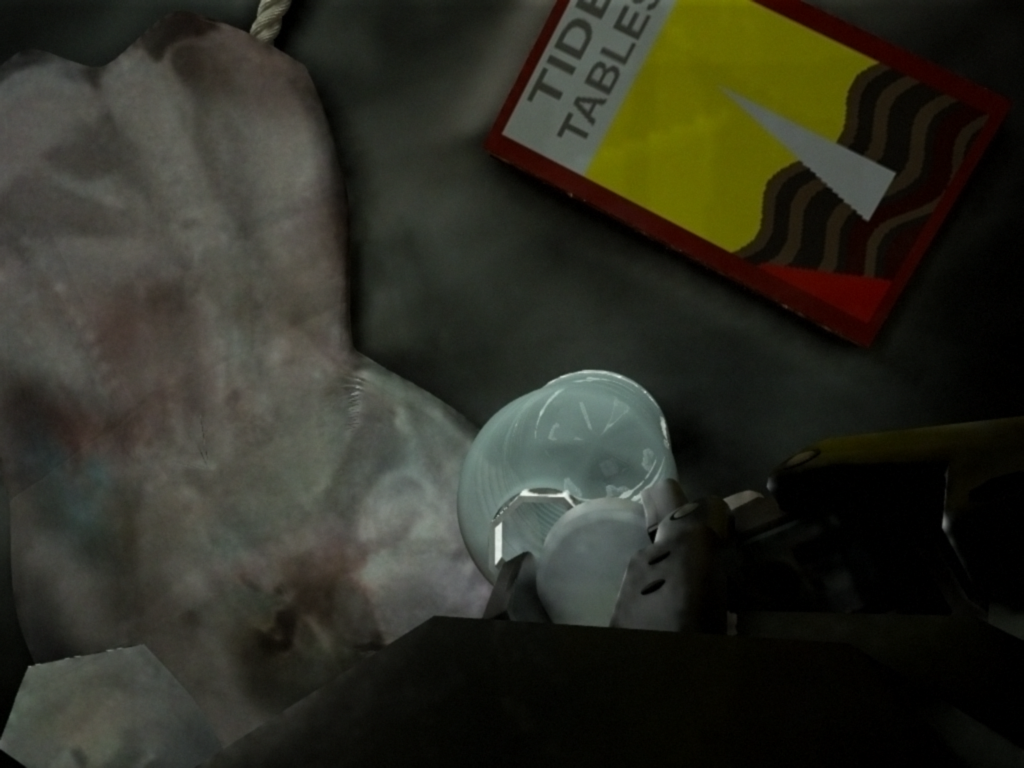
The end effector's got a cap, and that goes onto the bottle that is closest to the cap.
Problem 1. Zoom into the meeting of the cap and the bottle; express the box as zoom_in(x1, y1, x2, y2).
zoom_in(280, 270, 760, 750)
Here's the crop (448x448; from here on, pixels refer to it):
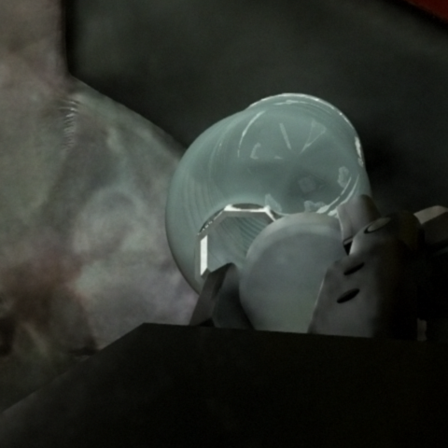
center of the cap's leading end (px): (309, 277)
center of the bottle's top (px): (244, 260)
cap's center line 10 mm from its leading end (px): (309, 291)
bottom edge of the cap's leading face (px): (309, 341)
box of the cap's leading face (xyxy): [243, 211, 377, 341]
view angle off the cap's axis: 17.5 degrees
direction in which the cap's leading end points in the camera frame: [0.12, -0.09, 0.99]
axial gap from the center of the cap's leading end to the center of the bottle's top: 4 mm
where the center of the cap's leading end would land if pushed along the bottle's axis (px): (310, 272)
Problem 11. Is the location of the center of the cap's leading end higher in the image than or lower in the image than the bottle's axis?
lower
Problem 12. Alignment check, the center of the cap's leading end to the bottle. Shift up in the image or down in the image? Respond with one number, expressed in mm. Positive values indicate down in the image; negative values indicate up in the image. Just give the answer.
-2
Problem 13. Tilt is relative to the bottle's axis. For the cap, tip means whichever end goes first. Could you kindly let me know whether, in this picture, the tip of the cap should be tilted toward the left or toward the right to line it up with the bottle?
The tip should be tilted toward the right.
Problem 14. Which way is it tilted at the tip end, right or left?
left
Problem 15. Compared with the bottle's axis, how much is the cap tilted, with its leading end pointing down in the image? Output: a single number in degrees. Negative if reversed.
-2.5
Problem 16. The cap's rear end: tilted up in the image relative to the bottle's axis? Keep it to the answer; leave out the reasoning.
no
